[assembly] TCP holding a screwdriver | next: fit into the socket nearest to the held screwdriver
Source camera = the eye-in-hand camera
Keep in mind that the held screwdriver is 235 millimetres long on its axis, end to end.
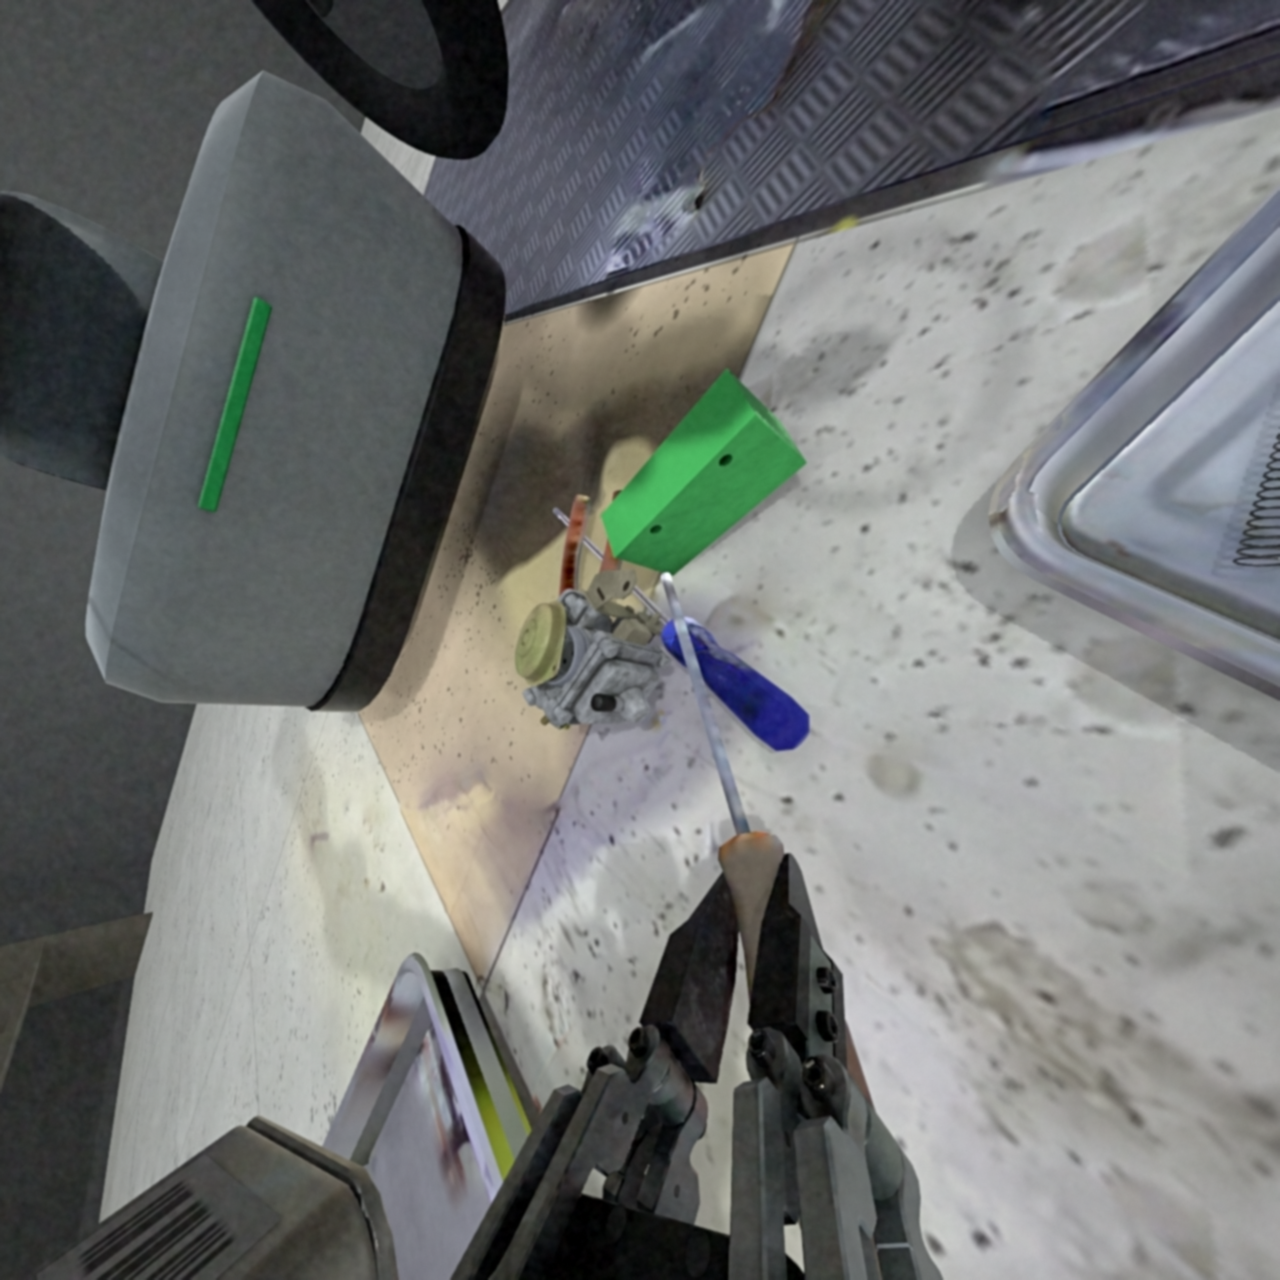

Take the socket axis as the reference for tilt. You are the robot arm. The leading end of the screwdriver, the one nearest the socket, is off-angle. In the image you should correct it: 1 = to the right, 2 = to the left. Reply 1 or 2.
2

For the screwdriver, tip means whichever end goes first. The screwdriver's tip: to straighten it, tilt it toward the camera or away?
Toward, by 8.6°.

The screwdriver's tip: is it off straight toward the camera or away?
Away, by 8.6°.

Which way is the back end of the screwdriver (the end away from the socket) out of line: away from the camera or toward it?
Toward it

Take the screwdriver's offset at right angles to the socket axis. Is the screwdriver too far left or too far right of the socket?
left

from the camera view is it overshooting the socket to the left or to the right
to the left

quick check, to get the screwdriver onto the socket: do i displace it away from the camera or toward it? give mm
toward the camera, 8.0 mm

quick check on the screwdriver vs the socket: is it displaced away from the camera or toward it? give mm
away from the camera, 8.0 mm

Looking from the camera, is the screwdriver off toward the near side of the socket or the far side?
Far side
